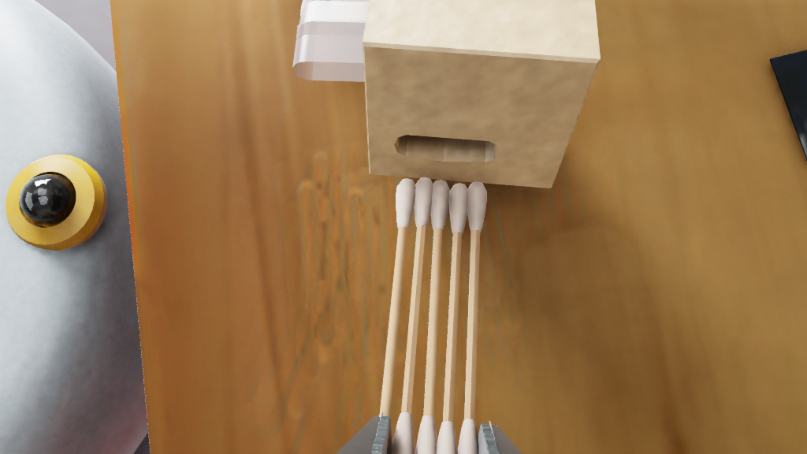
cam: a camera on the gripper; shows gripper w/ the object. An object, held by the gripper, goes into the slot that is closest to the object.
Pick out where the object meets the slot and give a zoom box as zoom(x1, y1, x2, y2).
zoom(260, 14, 700, 454)
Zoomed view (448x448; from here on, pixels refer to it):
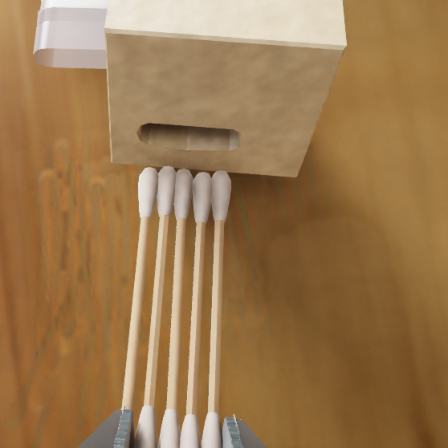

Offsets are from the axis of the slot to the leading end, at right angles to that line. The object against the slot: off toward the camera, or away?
away

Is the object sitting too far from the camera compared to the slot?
Yes

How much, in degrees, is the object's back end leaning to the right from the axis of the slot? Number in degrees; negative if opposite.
0

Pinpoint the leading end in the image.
(186, 169)

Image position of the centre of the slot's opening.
(189, 138)

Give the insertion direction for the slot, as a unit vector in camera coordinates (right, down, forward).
[0.08, -0.86, 0.51]

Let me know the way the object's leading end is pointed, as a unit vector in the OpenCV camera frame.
[0.08, -0.86, 0.50]

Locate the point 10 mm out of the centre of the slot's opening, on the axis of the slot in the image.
(187, 173)

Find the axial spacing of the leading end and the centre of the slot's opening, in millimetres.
7.2

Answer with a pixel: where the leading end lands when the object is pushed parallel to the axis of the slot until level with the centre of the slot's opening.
(188, 144)
